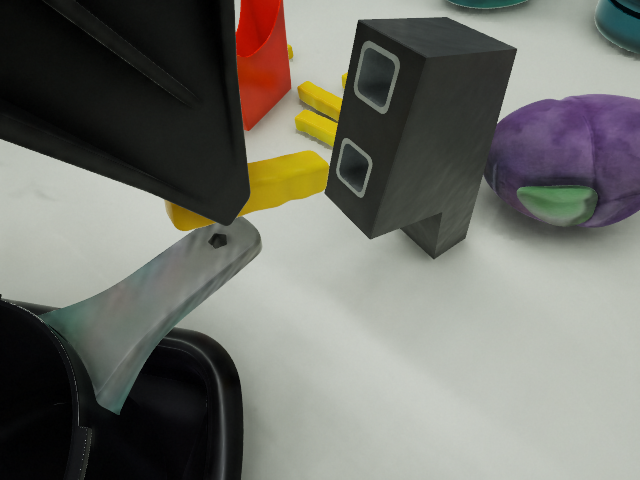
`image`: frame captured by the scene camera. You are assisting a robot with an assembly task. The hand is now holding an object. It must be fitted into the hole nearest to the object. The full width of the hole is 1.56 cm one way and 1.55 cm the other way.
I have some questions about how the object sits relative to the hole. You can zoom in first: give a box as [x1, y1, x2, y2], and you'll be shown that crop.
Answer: [210, 60, 420, 270]
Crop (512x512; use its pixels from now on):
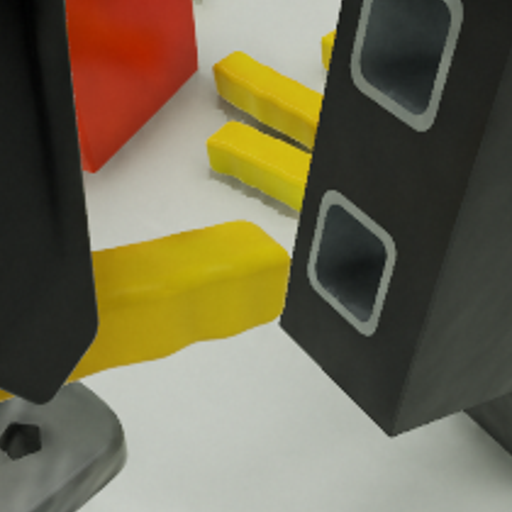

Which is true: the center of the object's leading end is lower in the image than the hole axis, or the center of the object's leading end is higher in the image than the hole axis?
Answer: higher

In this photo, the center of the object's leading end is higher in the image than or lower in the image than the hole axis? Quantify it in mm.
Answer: higher, 2 mm

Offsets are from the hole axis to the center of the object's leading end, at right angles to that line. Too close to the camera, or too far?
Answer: Too close.

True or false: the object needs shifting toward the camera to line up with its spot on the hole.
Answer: False

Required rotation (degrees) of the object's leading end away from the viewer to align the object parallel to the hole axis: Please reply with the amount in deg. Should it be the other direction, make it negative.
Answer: 0
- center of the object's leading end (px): (272, 267)
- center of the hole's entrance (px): (348, 263)
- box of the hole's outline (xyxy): [312, 196, 390, 328]
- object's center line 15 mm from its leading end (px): (181, 290)
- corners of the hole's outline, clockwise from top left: (329, 196), (390, 246), (367, 328), (312, 277)
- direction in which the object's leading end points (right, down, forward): [0.82, -0.29, 0.49]
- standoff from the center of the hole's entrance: 20 mm
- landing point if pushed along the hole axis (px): (379, 241)
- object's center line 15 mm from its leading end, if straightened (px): (182, 290)
